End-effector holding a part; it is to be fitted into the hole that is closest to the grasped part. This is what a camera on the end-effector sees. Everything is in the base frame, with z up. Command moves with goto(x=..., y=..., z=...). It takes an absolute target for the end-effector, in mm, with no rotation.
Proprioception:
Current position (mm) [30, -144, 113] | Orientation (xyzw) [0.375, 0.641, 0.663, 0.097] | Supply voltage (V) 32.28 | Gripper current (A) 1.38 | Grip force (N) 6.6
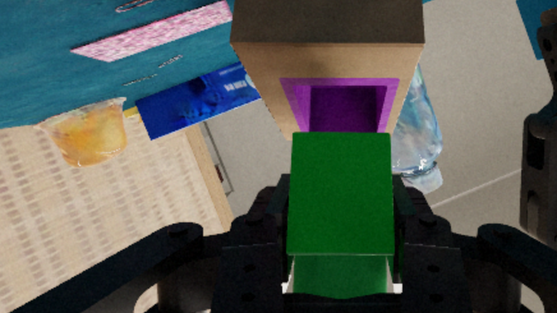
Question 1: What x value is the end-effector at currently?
30
